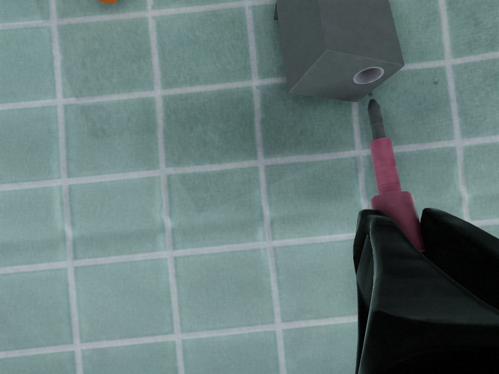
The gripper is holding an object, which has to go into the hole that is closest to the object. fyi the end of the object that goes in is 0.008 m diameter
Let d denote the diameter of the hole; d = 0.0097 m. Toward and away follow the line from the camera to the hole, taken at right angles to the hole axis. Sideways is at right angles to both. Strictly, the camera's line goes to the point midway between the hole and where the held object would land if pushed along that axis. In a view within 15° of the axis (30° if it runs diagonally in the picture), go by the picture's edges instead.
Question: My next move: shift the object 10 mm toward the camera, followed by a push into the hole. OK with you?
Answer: No. Tilt the object's tail end 6.4° away from the camera, pivoting on its leading end. Then make that move, and guide it straight in.
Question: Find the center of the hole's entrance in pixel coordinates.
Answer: [368, 75]
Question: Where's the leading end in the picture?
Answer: [372, 99]
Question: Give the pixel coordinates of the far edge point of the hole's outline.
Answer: [369, 81]
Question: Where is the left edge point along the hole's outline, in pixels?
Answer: [355, 79]
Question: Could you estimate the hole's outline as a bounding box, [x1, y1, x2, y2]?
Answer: [355, 68, 381, 82]
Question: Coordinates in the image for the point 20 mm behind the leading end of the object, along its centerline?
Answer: [380, 143]
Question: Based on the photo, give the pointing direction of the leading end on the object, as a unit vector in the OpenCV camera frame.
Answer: [-0.03, -0.94, 0.35]
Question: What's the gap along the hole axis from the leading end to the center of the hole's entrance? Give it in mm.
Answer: 5 mm
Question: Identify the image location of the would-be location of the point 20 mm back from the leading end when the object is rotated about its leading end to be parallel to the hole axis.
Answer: [381, 145]
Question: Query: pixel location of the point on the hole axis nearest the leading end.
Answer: [370, 88]
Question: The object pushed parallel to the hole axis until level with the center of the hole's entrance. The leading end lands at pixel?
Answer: [369, 88]
